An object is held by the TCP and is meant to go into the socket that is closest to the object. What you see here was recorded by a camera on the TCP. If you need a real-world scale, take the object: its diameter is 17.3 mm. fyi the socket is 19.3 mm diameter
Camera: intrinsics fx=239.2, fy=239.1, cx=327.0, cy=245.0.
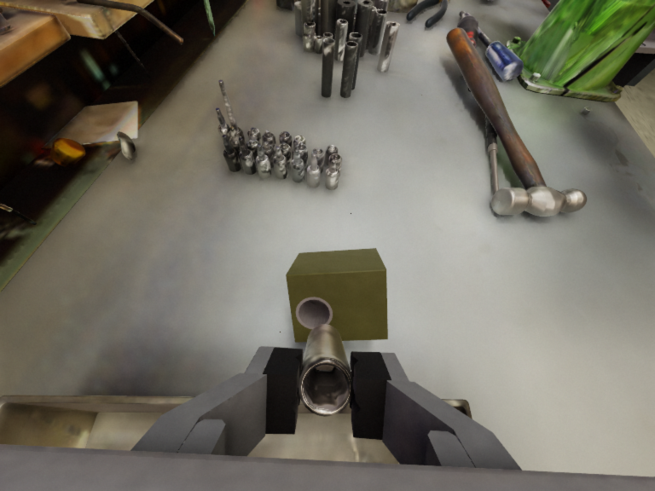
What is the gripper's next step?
Swing the object's tail end 22° to the far side, pivoting on its leading end. Move the object 8 mm left and 1 mm to the far side. Then push it straight in.
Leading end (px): (324, 340)
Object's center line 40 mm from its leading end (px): (325, 374)
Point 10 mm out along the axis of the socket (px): (312, 322)
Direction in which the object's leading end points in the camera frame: [-0.02, 0.11, 0.99]
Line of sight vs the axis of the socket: 32°
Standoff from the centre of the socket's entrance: 26 mm
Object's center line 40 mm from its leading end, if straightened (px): (315, 414)
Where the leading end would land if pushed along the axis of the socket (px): (327, 313)
